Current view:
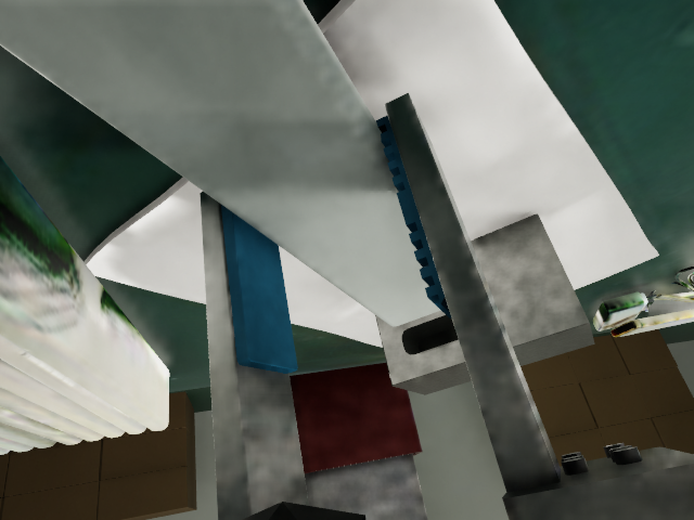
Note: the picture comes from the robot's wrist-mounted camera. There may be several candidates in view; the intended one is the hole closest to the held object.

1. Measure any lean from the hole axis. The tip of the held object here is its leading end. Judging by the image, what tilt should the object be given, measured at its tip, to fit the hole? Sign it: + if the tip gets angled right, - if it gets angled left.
4°

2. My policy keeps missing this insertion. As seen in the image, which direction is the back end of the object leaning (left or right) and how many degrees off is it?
Right, 4 degrees

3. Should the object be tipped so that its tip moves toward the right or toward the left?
Its tip should move toward the right.

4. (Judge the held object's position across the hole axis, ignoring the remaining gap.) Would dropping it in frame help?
Yes

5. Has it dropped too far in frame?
No

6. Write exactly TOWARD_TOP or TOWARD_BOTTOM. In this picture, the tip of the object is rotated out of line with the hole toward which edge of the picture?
TOWARD_BOTTOM

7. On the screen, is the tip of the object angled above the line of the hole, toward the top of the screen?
No

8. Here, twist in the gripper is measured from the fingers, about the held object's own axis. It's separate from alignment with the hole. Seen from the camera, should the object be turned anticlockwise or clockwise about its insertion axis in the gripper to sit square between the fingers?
Clockwise

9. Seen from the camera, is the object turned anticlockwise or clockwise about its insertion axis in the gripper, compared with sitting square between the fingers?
Anticlockwise
